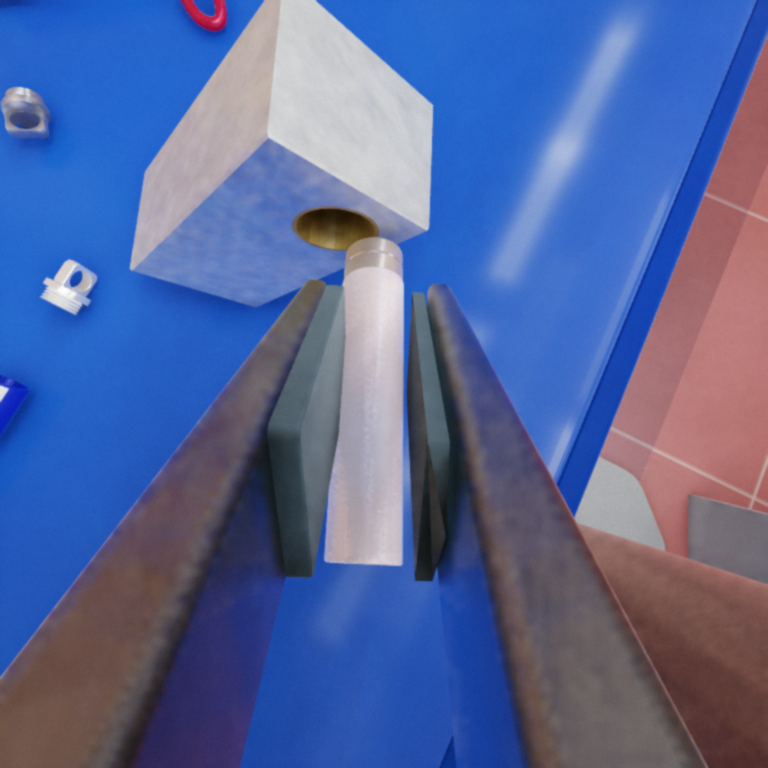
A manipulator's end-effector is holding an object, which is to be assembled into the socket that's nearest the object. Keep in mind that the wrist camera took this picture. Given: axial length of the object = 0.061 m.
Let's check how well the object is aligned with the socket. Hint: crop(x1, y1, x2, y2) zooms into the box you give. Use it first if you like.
crop(240, 190, 550, 500)
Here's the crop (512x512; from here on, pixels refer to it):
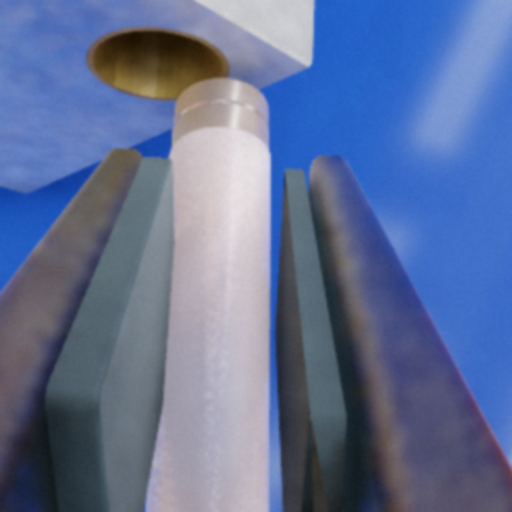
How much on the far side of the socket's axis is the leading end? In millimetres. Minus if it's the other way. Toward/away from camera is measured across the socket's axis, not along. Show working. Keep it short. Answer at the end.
Leading end at (222, 101), socket at (158, 67)
Gap along the axis ≈ 2.7 mm
Pushed straight in, it lands at (223, 82)
Its miss has a component of 8.8 px further from the camera
Scale that way ≈ 3.92 px/mm
Offset = 8.8 / 3.92 = 2.2 mm
Final answer: 2.2
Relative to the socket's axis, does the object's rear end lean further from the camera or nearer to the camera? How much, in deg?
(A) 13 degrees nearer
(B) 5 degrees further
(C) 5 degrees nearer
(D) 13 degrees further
A
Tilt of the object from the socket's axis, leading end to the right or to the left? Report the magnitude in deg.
1 degree right
